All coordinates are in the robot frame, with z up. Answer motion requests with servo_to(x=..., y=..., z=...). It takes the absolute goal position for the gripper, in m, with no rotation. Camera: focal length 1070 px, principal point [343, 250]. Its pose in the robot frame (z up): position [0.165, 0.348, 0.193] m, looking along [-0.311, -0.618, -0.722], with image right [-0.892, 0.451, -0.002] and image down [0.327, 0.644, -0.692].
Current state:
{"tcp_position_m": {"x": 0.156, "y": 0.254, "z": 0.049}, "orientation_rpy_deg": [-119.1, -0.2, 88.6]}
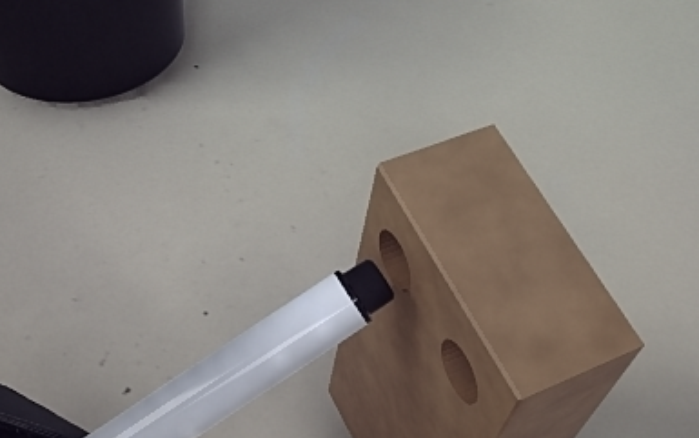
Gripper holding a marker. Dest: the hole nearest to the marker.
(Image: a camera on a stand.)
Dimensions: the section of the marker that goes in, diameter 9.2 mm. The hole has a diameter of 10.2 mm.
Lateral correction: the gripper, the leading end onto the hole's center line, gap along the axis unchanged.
servo_to(x=0.156, y=0.251, z=0.047)
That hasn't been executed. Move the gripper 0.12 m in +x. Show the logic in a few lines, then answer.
Now at {"x": 0.156, "y": 0.254, "z": 0.049}
Move by {"x": 0.120, "y": 0.000, "z": 0.000}
x: 0.156 + 0.120 = 0.276
y: 0.254 + 0.000 = 0.254
z: 0.049 + 0.000 = 0.049
So: servo_to(x=0.276, y=0.254, z=0.049)
